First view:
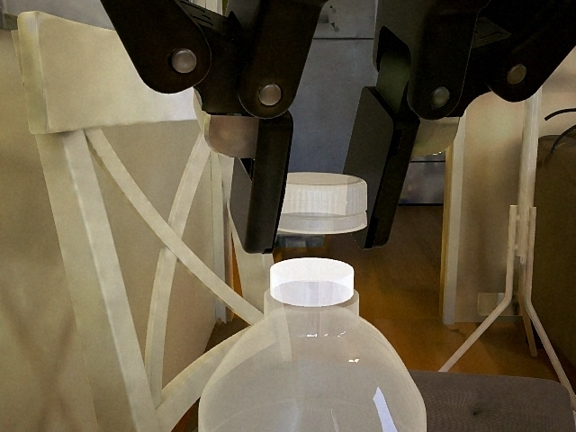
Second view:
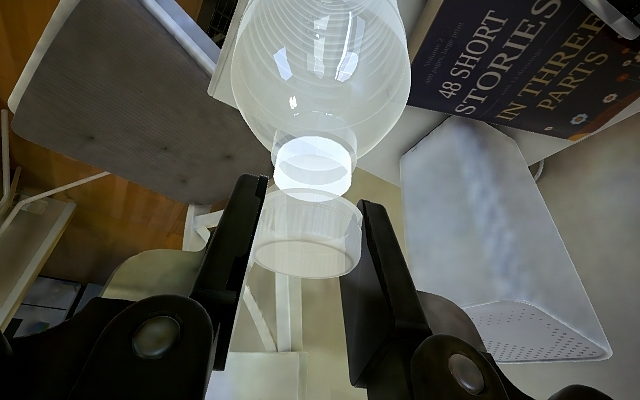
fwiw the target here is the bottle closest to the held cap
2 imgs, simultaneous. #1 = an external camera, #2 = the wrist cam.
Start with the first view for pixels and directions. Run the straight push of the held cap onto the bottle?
Yes. It's lined up and straight, so guide it straight on.
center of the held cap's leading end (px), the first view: (313, 222)
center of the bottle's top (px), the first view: (311, 268)
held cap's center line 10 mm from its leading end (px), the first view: (314, 183)
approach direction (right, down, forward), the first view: [0.00, 0.98, 0.21]
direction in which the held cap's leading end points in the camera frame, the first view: [-0.02, 0.98, 0.19]
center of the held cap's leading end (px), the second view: (308, 219)
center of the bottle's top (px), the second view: (312, 181)
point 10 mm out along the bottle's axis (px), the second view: (309, 211)
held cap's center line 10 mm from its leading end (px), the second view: (304, 256)
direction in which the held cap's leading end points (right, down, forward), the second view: [0.08, -0.83, 0.54]
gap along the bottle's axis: 0.0124 m
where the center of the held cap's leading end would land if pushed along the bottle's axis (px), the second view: (311, 180)
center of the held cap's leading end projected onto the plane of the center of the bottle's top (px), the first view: (312, 268)

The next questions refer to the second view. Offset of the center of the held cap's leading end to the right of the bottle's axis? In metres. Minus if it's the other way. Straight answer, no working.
-0.0001
